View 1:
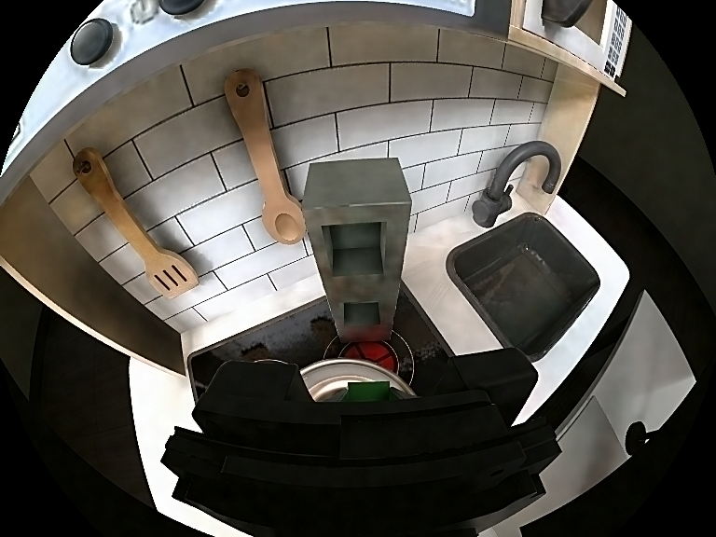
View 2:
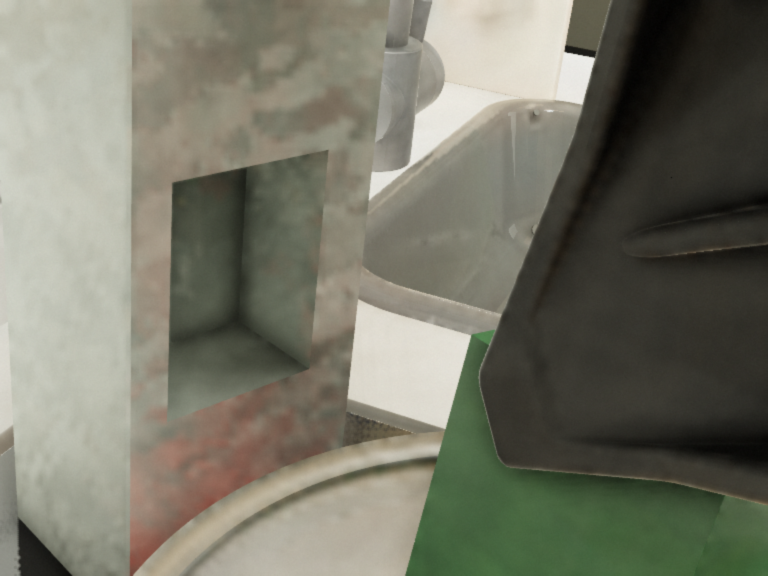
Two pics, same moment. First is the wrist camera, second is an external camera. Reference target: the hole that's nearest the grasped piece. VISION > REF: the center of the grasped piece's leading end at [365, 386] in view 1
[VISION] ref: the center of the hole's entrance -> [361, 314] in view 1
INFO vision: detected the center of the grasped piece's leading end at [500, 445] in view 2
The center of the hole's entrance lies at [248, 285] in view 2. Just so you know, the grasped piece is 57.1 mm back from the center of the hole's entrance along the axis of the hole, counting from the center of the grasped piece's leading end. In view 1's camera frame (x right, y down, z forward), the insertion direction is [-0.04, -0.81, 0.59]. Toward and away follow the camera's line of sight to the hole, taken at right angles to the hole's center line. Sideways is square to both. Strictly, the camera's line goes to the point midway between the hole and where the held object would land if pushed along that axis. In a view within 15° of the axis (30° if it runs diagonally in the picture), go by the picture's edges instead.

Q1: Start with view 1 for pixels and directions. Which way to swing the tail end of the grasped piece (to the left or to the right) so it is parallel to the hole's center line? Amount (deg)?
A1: right, 1°
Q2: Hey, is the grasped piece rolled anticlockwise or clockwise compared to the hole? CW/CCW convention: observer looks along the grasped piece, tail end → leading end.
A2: clockwise
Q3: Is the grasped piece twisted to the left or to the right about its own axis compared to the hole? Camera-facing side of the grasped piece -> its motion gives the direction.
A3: right
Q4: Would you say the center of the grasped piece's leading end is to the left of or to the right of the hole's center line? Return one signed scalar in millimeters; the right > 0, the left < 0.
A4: 0.2
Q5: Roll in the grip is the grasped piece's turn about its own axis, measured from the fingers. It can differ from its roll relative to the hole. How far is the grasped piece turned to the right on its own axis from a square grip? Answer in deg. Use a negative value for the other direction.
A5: 7
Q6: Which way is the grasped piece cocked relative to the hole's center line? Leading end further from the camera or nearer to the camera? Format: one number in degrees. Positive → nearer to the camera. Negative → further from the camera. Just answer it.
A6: 1
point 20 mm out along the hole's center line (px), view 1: [362, 338]
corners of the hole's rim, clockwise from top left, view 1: [338, 302], [382, 300], [380, 324], [344, 326]
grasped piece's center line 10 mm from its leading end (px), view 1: [366, 399]
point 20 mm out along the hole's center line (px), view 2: [324, 334]
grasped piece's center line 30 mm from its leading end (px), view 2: [681, 569]
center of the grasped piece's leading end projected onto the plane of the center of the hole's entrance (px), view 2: [249, 284]
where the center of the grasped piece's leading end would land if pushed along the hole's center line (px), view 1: [361, 314]
